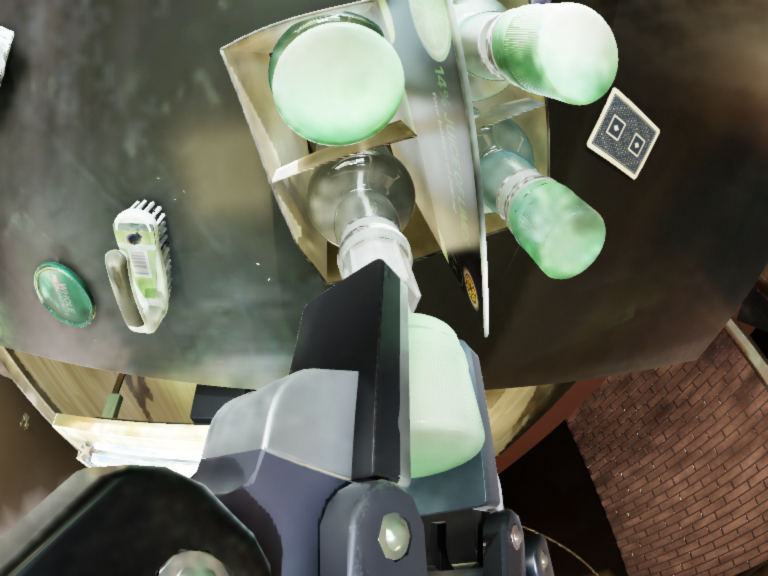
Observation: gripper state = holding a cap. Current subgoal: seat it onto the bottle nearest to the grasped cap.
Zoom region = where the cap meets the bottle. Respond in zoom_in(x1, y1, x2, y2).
zoom_in(200, 130, 630, 560)
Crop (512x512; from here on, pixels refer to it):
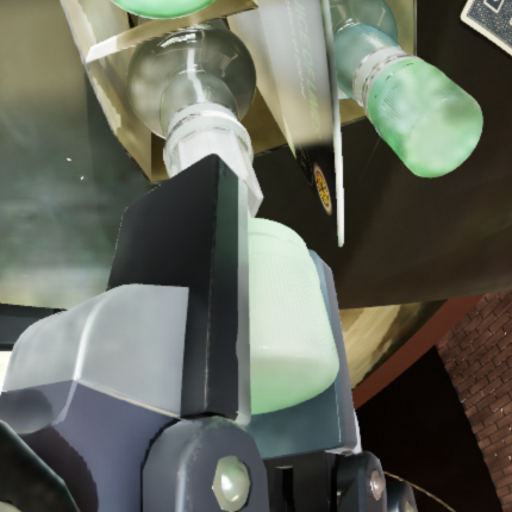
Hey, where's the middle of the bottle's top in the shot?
(220, 205)
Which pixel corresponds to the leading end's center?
(237, 268)
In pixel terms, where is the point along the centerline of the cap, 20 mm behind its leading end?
(251, 373)
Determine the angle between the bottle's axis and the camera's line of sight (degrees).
43.2°
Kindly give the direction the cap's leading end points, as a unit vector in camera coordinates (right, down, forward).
[-0.07, -0.63, 0.77]
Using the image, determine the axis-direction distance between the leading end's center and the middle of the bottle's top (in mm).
25.9 mm
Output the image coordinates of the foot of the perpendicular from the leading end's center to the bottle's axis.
(241, 296)
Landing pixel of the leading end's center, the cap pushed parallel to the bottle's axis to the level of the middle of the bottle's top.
(215, 176)
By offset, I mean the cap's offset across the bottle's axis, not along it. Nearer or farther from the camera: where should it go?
farther
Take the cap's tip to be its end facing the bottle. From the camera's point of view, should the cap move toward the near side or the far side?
Toward the far side.
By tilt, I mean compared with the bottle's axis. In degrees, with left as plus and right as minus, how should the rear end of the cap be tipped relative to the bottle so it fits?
-4.9°
